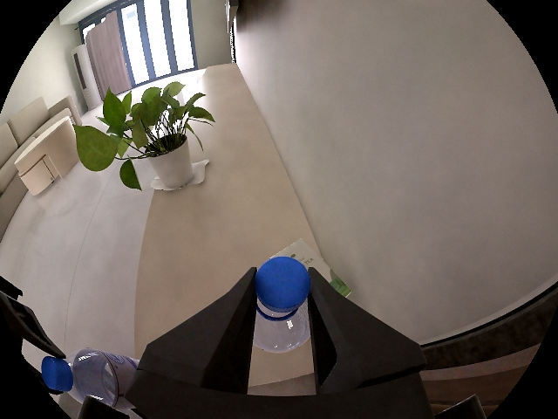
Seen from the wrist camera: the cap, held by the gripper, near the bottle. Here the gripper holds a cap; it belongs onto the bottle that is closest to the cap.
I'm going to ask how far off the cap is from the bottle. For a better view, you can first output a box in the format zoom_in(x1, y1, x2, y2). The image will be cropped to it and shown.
zoom_in(220, 250, 320, 350)
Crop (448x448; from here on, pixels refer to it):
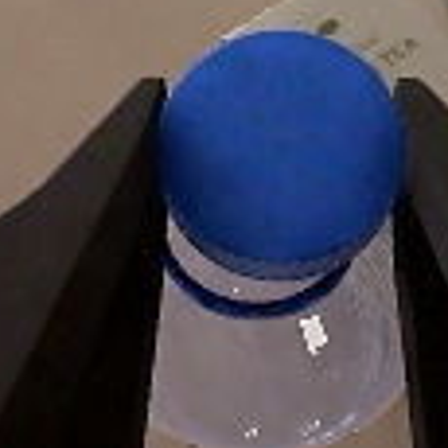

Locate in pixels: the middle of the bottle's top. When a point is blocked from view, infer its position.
(255, 190)

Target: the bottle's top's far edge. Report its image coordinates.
(257, 100)

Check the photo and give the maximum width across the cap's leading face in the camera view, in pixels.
236

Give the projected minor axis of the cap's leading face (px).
221

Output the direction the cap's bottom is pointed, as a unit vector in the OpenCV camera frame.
[0.00, 0.59, 0.80]

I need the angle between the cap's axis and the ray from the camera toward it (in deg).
15

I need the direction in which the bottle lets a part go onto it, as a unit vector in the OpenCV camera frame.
[0.00, 0.66, 0.75]

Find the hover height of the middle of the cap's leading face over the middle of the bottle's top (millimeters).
4.1

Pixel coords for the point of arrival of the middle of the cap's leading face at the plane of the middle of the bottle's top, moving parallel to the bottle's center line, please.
(279, 177)

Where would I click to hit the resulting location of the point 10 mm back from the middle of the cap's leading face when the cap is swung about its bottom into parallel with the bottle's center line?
(280, 139)

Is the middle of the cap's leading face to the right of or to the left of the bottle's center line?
right

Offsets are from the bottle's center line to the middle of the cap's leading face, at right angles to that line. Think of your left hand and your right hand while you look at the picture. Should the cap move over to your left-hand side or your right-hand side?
It should move over to the left-hand side.

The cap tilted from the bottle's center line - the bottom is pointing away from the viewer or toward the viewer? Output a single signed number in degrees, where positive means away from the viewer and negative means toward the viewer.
5

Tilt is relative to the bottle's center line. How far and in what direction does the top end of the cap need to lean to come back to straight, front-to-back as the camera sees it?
5° away from the camera

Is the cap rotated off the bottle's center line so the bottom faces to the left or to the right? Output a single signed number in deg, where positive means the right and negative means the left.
0

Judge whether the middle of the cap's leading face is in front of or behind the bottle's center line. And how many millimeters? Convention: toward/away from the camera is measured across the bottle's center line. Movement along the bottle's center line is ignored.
1.8 mm behind

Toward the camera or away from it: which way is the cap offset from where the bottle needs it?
Away
